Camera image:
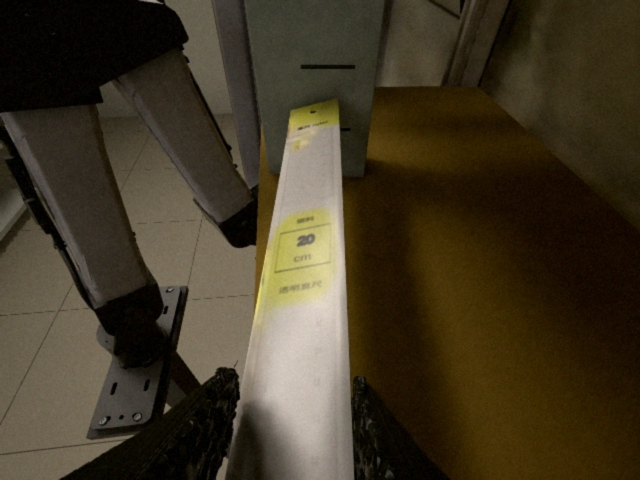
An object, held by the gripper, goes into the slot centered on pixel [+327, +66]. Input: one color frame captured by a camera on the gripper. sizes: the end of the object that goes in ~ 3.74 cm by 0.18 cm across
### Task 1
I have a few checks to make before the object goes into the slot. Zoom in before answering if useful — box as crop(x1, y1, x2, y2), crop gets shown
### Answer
crop(250, 50, 430, 230)
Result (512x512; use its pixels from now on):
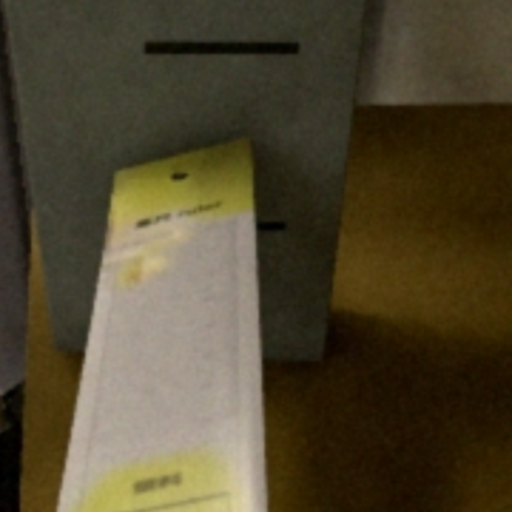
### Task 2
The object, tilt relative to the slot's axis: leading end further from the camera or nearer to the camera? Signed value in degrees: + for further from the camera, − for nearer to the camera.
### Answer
0
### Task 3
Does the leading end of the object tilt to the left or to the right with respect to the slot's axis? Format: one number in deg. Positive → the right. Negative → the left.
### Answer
0
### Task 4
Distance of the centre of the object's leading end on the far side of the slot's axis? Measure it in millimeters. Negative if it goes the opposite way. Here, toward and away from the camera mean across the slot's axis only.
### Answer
26
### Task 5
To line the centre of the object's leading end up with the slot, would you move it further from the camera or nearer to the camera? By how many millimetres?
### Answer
nearer, 26 mm
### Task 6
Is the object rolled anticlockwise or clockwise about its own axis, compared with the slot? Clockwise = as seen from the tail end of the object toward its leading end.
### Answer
anticlockwise
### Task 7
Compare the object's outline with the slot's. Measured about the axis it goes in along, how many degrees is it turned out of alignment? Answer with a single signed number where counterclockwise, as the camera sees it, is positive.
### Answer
+15 degrees
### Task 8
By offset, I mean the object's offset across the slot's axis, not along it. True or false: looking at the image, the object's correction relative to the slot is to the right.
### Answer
True
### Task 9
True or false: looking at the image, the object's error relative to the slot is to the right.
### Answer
False
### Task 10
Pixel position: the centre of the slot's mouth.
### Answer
(221,47)
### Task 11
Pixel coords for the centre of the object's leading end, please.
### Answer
(182,156)
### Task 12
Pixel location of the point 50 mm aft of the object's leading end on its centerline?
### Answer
(174,251)
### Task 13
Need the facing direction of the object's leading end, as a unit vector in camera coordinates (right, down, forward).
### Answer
[0.02, -0.73, 0.68]
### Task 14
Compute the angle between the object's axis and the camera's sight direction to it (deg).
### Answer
24°
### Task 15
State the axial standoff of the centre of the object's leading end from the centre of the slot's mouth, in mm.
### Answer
3 mm
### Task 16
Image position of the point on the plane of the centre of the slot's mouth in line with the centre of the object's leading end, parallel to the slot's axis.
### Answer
(182,152)
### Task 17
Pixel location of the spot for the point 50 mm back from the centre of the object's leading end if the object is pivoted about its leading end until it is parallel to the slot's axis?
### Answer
(176,250)
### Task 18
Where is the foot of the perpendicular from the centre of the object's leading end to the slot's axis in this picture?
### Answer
(221,51)
